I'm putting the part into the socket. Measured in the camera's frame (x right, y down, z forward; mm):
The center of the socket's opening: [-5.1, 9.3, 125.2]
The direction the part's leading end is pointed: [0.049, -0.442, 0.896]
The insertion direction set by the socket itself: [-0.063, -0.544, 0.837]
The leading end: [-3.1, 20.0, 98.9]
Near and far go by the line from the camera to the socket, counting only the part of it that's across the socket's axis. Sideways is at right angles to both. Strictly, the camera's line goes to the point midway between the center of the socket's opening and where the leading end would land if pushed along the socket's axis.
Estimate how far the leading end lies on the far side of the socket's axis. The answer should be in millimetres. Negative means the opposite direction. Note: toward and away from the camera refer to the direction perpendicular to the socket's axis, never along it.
-5
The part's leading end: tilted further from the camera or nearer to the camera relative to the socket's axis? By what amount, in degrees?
Further, 7°
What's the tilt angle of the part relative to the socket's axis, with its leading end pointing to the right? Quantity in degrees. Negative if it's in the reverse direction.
6
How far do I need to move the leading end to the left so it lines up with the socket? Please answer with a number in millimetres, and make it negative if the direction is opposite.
0
